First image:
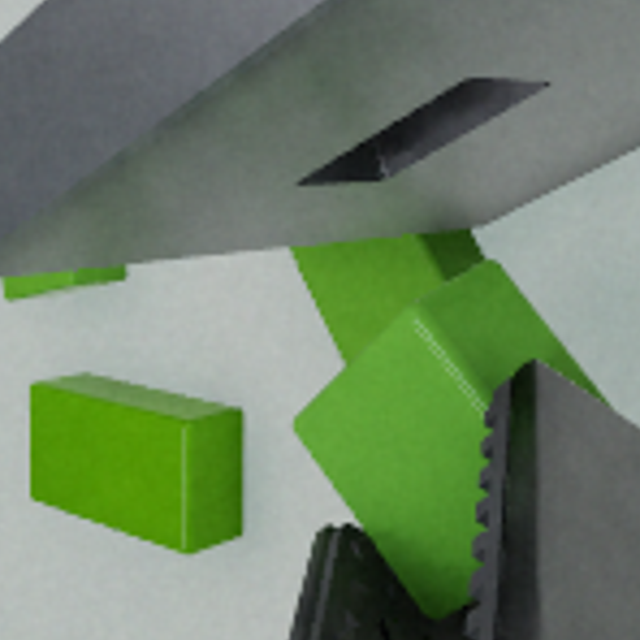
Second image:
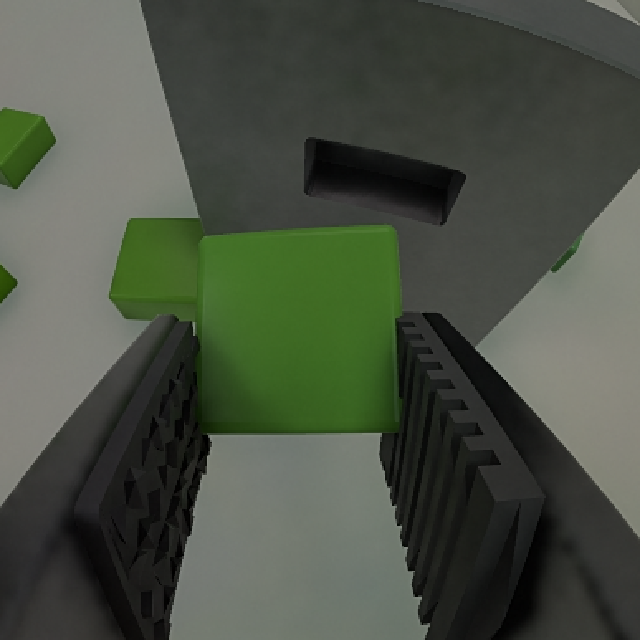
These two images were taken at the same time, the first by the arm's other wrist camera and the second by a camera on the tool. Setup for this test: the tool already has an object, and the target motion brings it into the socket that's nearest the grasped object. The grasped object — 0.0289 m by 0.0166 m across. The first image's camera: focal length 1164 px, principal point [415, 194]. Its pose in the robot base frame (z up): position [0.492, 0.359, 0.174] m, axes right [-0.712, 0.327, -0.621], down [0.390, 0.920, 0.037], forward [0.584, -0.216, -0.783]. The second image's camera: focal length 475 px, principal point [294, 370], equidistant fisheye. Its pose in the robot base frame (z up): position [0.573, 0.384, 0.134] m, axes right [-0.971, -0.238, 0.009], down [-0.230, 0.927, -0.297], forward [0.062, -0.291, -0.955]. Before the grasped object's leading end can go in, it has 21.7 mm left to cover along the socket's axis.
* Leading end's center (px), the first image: [387, 340]
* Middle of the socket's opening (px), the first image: [421, 135]
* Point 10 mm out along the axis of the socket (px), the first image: [448, 212]
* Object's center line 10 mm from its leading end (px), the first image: [439, 409]
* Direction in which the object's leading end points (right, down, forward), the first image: [-0.60, -0.77, 0.20]
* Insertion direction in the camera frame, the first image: [-0.33, -0.92, 0.22]
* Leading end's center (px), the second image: [301, 246]
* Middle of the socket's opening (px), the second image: [380, 183]
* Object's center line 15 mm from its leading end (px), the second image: [302, 340]
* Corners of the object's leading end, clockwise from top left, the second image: [196, 234], [396, 221], [390, 260], [227, 269]
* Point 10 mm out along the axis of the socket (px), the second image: [372, 224]
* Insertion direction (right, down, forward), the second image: [0.24, -0.93, 0.29]
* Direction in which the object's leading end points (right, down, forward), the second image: [-0.01, -0.99, 0.11]
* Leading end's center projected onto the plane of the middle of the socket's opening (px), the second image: [329, 150]
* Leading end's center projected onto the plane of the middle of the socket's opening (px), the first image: [330, 170]

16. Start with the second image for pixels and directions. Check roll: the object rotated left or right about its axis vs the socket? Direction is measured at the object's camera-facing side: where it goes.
Left

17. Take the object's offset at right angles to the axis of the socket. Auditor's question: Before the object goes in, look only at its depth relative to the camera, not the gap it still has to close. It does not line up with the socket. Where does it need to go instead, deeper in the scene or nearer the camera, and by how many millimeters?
Deeper in the scene, 5.5 mm

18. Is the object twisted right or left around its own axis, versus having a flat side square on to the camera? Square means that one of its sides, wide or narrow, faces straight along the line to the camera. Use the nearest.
Left

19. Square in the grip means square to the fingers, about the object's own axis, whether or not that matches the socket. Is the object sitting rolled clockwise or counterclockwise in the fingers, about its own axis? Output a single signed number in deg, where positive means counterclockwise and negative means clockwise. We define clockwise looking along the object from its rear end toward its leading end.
8

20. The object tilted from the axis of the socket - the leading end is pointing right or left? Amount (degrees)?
15 deg left

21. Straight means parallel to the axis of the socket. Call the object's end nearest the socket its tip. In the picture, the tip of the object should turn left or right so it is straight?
right

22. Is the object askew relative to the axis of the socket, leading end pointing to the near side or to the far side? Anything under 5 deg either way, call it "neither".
Near side

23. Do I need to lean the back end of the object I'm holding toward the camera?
Yes.
